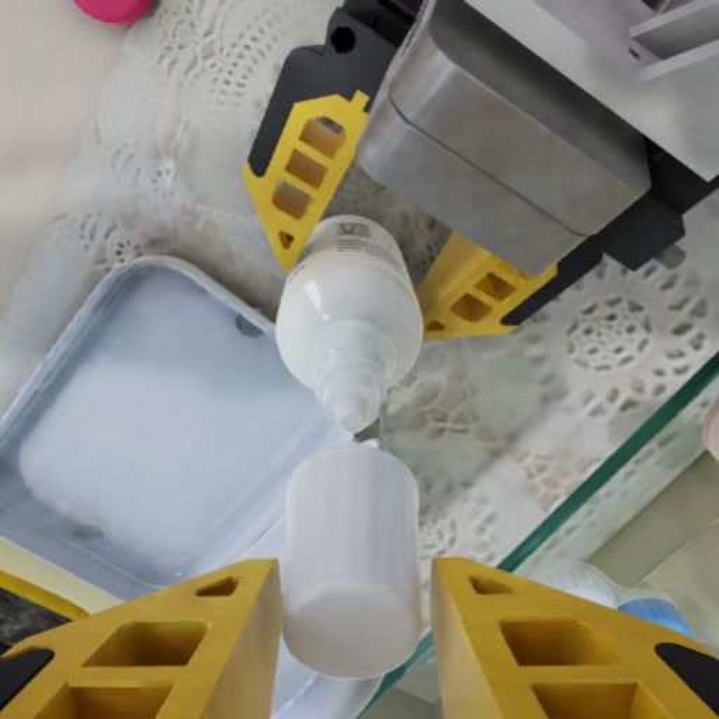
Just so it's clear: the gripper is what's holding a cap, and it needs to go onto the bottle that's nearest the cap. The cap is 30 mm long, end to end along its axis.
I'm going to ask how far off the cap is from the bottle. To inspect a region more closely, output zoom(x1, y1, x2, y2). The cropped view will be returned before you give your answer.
zoom(200, 350, 460, 610)
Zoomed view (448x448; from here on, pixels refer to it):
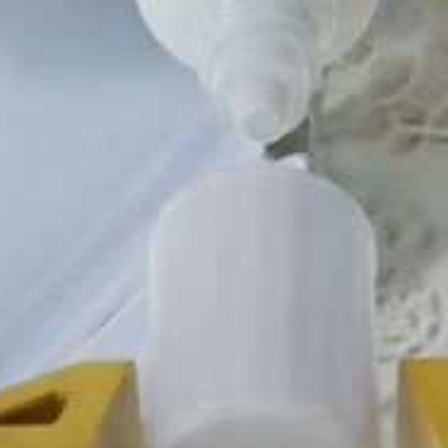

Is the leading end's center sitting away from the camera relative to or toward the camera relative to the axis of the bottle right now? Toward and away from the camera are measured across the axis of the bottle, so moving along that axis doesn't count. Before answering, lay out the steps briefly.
Leading end at (262, 255), bottle at (262, 125)
Gap along the axis ≈ 22.1 mm
Pushed straight on, it lands at (262, 145)
Its miss has a component of 19.4 px away from the camera
Scale that way ≈ 6.63 px/mm
Offset = 19.4 / 6.63 = 2.9 mm
Final answer: Away

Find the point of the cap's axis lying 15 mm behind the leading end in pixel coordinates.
(262, 357)

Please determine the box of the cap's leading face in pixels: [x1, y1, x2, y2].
[150, 160, 375, 341]

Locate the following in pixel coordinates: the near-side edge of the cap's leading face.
(262, 159)

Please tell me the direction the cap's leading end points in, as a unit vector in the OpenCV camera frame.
[-0.01, -0.43, 0.90]

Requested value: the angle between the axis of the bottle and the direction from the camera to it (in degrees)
32

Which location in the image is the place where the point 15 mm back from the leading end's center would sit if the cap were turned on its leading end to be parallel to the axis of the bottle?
(263, 357)

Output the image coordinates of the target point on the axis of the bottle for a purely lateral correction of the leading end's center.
(262, 233)
